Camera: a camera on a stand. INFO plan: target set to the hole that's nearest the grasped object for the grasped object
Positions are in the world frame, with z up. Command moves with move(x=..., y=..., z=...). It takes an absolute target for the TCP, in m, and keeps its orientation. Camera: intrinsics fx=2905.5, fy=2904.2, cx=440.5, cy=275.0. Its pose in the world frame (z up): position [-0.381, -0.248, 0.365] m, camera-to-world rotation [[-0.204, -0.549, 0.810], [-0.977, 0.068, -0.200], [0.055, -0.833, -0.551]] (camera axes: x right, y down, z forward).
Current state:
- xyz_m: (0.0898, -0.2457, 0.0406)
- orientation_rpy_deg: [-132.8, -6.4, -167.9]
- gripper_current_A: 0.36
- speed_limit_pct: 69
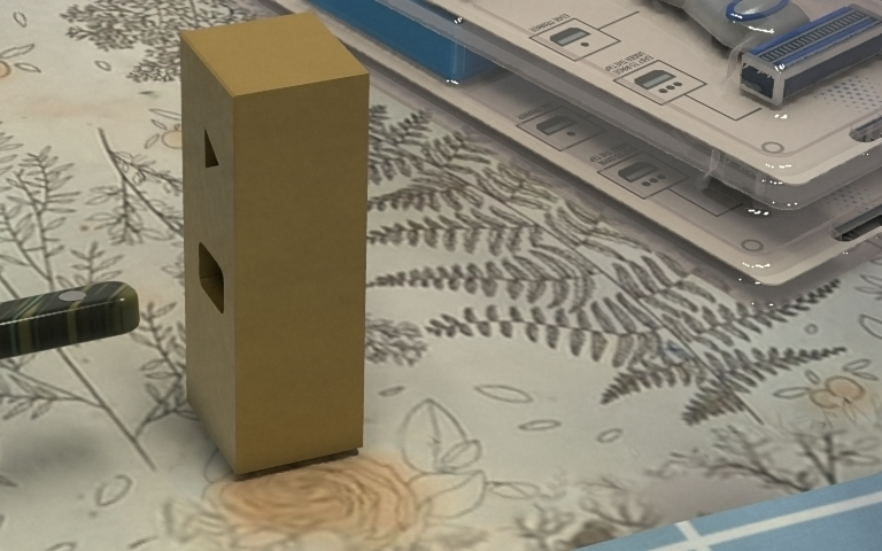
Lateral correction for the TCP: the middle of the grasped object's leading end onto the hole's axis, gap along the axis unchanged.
move(x=0.0916, y=-0.2453, z=0.0421)
